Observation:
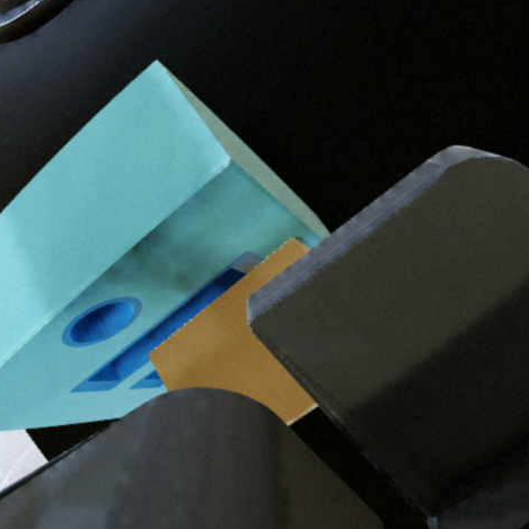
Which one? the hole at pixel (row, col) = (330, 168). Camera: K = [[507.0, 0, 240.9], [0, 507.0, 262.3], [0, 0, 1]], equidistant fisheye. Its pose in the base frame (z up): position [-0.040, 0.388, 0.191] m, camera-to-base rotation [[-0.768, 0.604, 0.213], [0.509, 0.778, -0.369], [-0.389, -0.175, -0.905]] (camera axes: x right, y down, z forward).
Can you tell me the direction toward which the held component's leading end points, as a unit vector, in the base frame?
[0.01, -1.00, 0.00]
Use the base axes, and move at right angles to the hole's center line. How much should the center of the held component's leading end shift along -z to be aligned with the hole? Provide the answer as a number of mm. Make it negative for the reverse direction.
-1.7
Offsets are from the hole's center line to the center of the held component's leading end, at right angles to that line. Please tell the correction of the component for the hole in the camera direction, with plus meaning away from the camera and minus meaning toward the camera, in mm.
+4.7 mm
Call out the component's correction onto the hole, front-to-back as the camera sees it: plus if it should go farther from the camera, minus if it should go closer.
+4.7 mm
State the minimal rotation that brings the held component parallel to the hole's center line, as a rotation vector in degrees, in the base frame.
[0, 0, -1]
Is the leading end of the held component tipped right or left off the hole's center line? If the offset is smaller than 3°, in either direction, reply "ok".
ok
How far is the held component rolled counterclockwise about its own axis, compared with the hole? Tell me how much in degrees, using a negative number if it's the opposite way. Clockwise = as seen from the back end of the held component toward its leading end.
2
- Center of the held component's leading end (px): x=226, y=301
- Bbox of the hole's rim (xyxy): [86, 267, 254, 381]
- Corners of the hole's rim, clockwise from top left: x=86, y=381, x=230, y=267, x=254, y=277, x=120, y=380
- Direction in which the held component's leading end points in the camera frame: [-0.52, -0.77, 0.37]
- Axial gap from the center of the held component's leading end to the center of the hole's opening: 2.5 mm
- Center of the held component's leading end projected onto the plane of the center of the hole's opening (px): x=221, y=293
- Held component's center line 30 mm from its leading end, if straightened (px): x=290, y=402
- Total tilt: 1°
